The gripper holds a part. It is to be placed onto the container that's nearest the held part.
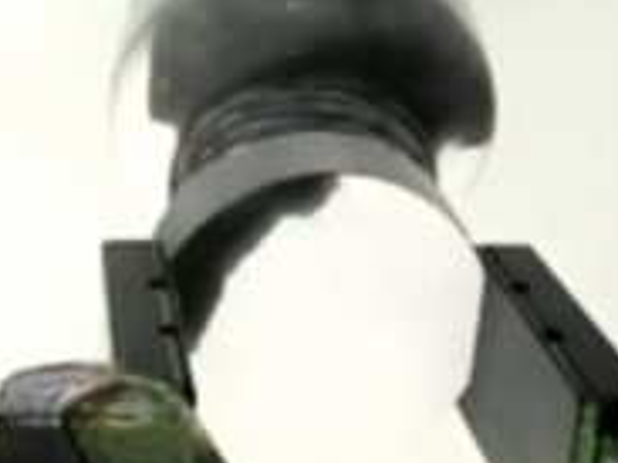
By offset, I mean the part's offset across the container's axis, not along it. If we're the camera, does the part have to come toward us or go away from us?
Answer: away from us
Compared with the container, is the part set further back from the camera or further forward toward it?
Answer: Further forward
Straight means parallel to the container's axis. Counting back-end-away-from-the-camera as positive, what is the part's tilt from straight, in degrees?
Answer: -12 degrees
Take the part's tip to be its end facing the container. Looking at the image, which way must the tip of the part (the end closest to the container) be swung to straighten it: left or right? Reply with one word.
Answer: right
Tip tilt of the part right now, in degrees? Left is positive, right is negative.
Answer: +9°
